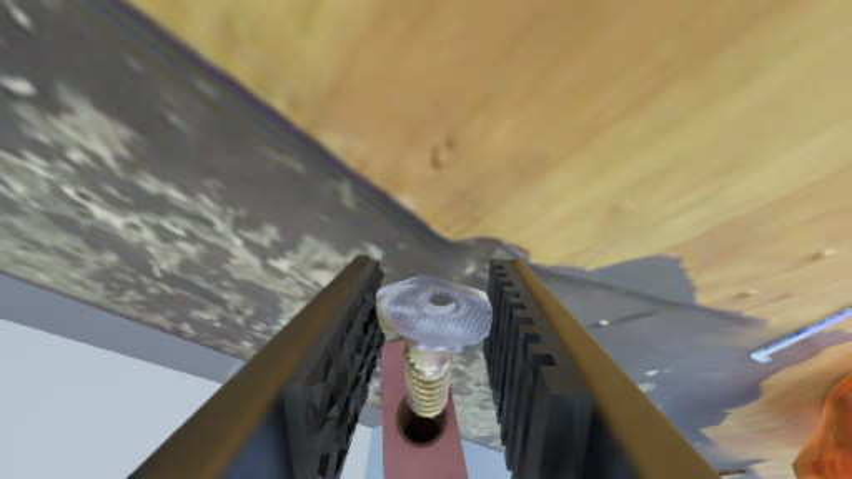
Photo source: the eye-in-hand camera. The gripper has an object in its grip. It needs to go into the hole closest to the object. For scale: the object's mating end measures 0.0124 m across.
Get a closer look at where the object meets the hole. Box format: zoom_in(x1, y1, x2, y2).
zoom_in(320, 279, 520, 479)
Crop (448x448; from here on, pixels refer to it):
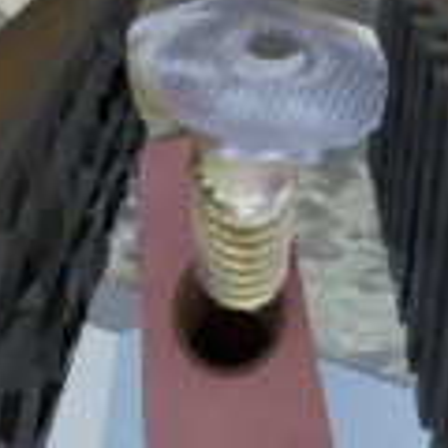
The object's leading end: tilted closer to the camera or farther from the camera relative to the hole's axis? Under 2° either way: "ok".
ok
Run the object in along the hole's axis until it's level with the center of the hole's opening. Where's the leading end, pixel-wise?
(242, 319)
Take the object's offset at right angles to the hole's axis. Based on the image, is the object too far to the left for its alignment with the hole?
No
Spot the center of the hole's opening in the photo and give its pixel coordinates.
(229, 308)
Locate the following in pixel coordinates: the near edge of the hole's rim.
(230, 368)
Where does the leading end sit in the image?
(241, 263)
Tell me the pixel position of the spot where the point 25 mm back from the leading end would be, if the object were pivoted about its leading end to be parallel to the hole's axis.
(241, 174)
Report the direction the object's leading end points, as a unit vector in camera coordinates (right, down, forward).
[0.00, 0.75, 0.66]
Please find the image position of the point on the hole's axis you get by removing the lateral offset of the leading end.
(226, 251)
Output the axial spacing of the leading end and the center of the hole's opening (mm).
22.6
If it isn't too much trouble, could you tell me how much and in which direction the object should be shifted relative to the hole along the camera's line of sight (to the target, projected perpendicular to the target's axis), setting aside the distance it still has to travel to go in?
1.6 mm away from the camera
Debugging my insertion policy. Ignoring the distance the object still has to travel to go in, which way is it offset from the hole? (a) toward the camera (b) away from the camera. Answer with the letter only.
a
